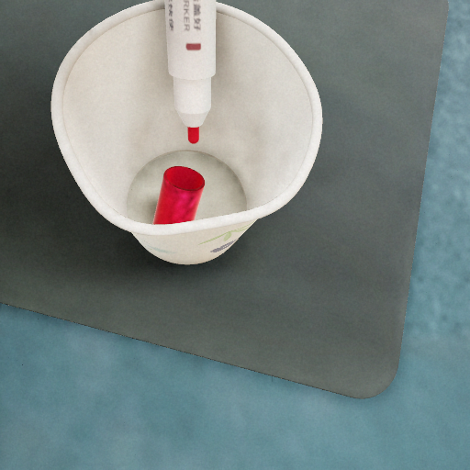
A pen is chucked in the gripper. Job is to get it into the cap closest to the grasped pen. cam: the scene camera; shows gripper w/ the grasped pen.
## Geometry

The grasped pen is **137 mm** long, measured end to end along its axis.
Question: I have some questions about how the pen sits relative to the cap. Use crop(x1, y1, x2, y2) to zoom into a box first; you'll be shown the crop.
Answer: crop(110, 60, 270, 220)
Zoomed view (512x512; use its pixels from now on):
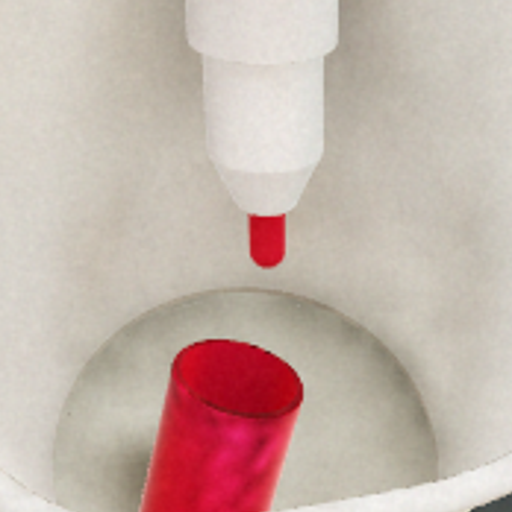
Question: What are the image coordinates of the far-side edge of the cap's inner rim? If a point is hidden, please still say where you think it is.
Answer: (247, 346)
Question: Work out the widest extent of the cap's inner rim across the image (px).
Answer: 118 px
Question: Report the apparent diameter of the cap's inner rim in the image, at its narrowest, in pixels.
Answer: 65 px
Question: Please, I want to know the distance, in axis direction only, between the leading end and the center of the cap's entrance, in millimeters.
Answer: 15.1 mm
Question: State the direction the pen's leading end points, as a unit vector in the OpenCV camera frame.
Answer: [-0.04, 0.78, 0.63]
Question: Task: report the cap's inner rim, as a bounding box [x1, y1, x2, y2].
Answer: [181, 342, 296, 412]
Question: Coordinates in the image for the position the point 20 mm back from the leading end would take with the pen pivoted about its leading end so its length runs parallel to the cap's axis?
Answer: (312, 92)
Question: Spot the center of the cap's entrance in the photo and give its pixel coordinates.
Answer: (239, 376)
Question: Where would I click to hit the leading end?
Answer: (267, 264)
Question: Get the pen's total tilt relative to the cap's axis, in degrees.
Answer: 14 degrees
